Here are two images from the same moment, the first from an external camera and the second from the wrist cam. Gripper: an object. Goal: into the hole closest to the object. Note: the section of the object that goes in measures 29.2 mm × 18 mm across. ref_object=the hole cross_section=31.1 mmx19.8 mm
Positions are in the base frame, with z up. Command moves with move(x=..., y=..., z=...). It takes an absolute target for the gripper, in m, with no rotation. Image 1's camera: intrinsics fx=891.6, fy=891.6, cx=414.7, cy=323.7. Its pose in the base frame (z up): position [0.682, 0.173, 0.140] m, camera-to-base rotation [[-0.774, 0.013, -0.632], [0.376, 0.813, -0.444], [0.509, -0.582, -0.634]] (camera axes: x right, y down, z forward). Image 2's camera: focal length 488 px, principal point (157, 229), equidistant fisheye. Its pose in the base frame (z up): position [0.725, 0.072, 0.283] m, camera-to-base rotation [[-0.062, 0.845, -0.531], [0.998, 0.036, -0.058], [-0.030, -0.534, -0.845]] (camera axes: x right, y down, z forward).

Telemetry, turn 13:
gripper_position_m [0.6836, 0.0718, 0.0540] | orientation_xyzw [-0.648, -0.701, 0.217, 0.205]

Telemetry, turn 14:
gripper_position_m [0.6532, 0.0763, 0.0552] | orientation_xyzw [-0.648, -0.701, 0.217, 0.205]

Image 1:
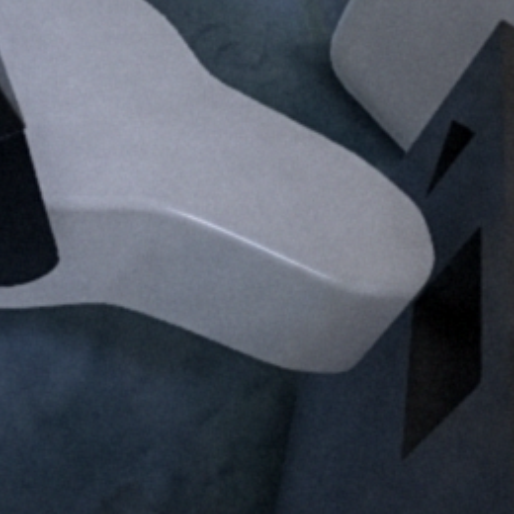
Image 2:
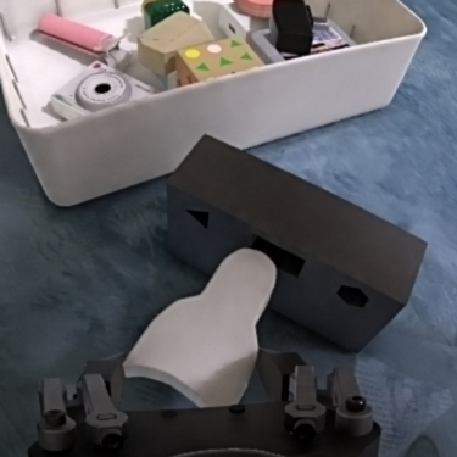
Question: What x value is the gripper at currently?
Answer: 0.6532 m
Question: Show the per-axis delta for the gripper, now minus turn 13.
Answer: [-0.0304, 0.0045, 0.0012]
